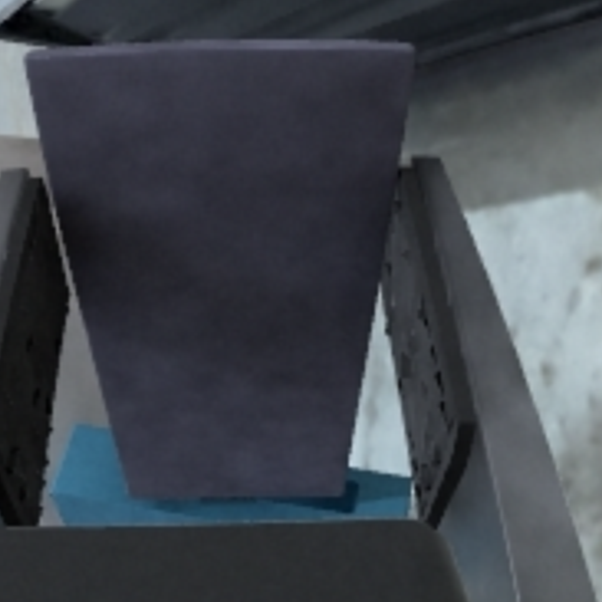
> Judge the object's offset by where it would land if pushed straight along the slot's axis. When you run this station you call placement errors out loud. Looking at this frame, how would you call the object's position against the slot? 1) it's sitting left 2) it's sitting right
1
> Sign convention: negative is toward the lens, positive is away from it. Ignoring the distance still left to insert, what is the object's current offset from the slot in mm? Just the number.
-5.2
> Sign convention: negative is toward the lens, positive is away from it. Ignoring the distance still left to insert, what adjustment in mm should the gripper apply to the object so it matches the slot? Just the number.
5.2
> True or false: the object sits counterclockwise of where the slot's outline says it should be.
True.
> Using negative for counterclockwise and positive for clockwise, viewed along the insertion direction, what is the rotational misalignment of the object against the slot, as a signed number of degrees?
-12°
